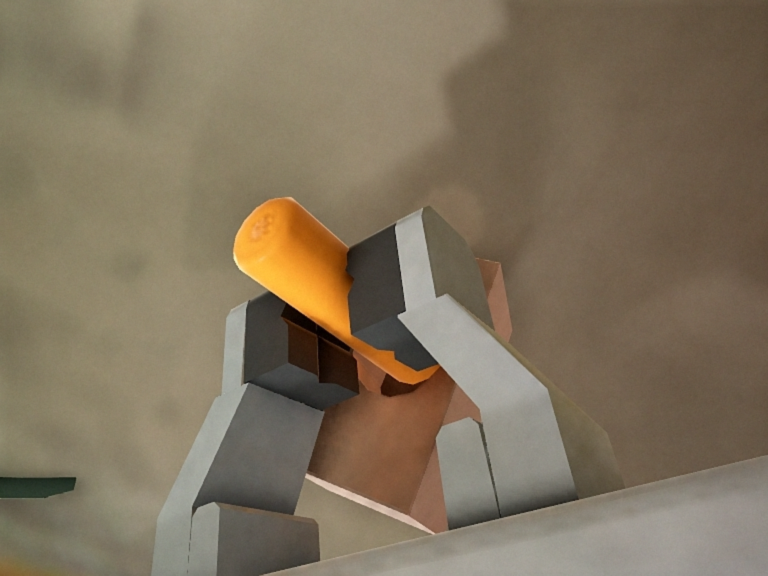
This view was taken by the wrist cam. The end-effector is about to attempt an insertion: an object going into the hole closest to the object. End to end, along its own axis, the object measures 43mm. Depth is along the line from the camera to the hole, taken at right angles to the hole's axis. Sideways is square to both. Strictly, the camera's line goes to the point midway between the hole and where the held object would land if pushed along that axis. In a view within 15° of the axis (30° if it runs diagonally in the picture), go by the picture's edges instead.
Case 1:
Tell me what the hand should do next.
Swing the object's rear end 15° right and 16° toward the camera, pivoting on its leading end. Shift the object 4 mm left and 5 mm away from the camera. Then guide it straight in.
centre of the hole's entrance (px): [395, 353]
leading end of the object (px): [421, 355]
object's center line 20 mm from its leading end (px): [358, 305]
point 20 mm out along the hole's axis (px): [366, 307]
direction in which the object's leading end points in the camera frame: [0.58, 0.50, 0.64]
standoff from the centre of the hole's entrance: 3 mm
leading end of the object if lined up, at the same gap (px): [392, 348]
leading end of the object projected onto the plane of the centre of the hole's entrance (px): [424, 360]
